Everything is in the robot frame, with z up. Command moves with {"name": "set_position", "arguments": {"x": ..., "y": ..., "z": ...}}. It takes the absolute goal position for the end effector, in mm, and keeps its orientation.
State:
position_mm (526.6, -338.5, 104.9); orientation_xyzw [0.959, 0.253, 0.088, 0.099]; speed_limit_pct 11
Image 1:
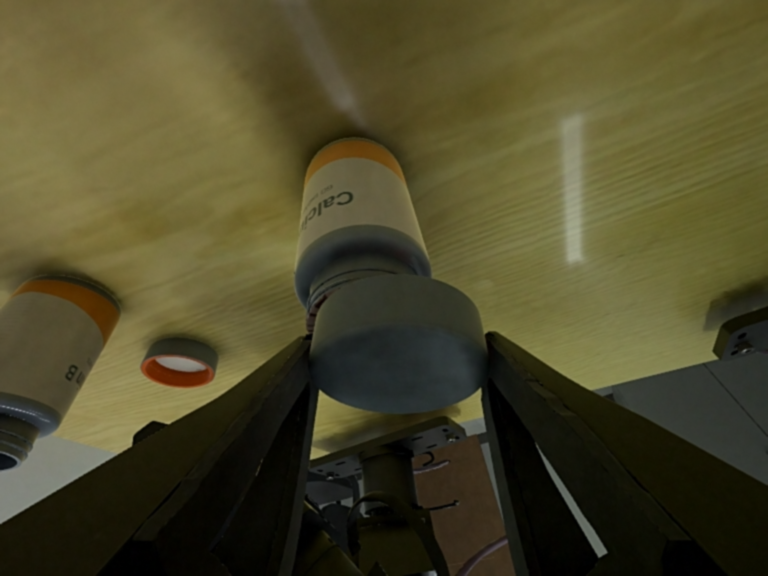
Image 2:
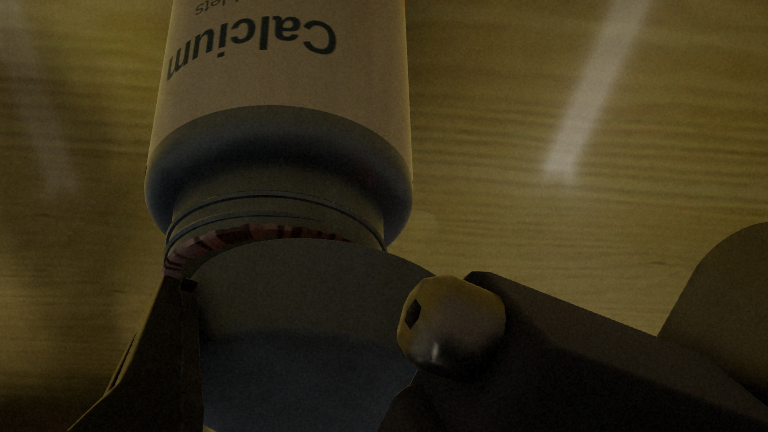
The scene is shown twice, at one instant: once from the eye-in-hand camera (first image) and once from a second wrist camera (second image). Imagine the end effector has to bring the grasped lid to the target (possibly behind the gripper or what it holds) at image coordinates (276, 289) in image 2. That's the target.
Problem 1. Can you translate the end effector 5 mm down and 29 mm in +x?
{"name": "set_position", "arguments": {"x": 555.6, "y": -338.5, "z": 99.9}}
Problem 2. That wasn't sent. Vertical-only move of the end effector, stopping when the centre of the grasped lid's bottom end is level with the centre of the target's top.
{"name": "set_position", "arguments": {"x": 526.6, "y": -338.5, "z": 98.9}}
